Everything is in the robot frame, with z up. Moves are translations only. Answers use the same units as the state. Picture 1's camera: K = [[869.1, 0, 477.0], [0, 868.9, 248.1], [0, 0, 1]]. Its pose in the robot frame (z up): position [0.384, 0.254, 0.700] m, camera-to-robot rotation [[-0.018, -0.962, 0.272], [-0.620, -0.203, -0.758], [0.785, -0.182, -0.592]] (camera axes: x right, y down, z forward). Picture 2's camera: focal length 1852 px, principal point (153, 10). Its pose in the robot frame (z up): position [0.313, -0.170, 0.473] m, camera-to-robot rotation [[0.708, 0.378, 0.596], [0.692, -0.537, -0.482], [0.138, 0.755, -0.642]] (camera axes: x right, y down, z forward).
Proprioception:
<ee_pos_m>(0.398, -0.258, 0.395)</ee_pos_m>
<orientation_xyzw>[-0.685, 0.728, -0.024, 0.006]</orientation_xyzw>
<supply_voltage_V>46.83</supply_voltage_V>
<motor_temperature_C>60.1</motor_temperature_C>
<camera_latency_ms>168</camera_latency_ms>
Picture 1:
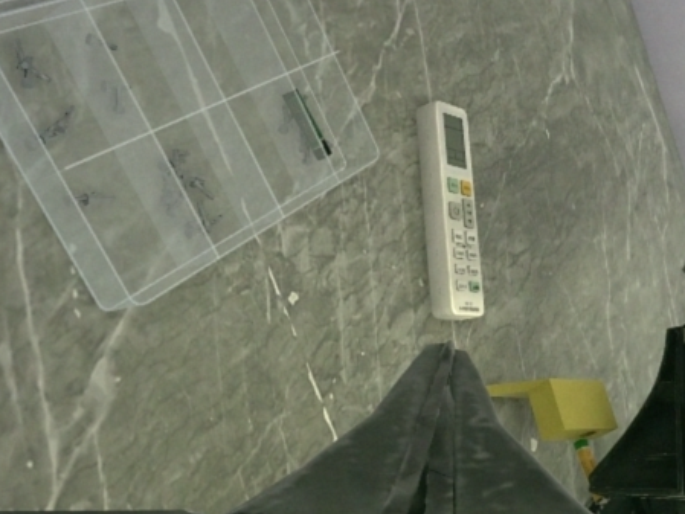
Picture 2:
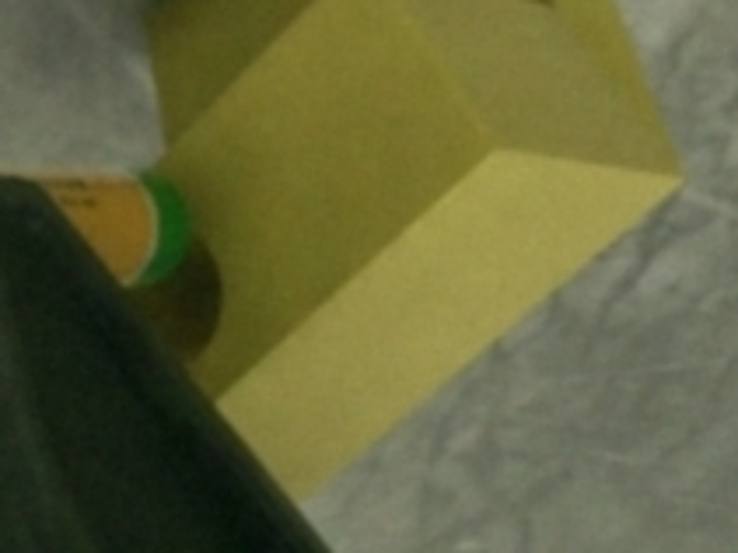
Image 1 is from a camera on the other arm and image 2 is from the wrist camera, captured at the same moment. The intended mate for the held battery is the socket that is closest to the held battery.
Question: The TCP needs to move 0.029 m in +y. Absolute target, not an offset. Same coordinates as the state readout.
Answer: (0.398, -0.229, 0.395)

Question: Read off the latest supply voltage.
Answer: 46.83 V
